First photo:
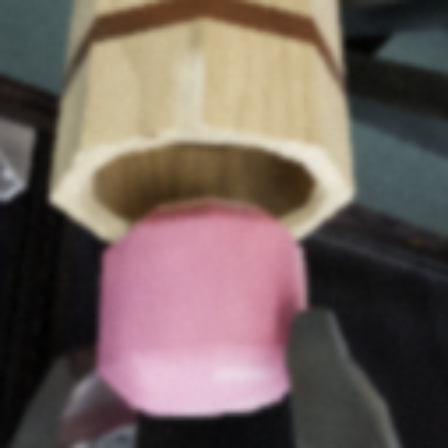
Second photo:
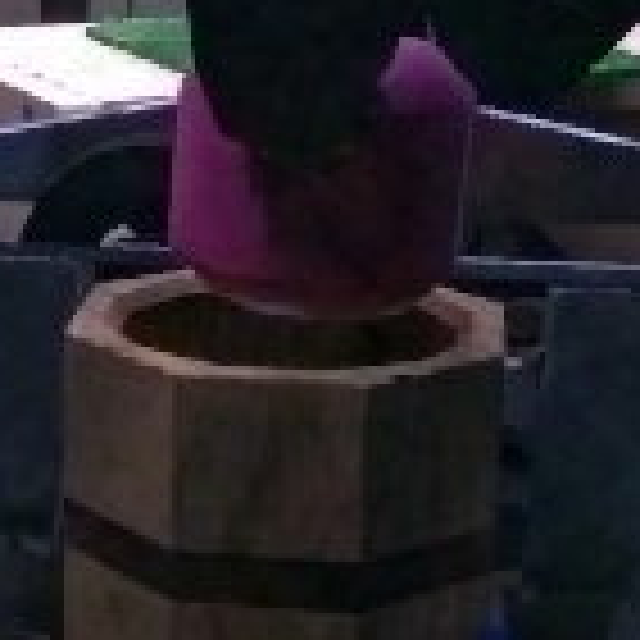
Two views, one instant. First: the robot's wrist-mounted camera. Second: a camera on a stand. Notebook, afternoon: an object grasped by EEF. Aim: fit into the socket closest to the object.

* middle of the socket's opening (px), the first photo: [203, 199]
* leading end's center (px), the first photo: [204, 221]
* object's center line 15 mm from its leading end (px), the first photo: [205, 325]
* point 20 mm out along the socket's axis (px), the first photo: [201, 336]
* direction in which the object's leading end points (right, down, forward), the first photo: [-0.06, -0.83, 0.55]
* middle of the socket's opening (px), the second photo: [291, 318]
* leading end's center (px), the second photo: [310, 294]
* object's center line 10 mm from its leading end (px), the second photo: [319, 194]
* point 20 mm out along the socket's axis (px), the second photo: [295, 117]
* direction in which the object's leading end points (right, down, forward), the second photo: [-0.06, 0.96, 0.27]
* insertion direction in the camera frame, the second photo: [0.00, 0.97, 0.26]
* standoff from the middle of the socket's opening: 3 mm
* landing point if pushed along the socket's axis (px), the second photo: [309, 321]
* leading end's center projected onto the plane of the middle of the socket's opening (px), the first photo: [204, 204]
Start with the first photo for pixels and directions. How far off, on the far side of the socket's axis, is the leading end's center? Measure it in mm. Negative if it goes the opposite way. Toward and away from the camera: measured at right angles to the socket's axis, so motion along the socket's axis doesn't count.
+2
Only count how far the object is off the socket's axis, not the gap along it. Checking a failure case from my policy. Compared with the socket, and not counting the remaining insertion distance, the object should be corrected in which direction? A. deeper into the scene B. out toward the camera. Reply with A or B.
B
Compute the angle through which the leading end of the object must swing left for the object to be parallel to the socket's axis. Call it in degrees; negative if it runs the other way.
-1.5
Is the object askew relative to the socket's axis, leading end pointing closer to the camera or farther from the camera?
closer
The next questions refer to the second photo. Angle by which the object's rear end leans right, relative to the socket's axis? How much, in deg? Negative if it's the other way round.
+3.8
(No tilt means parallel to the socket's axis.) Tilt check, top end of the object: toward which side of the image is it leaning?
Right
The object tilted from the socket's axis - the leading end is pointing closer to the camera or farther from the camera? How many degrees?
0.2° farther
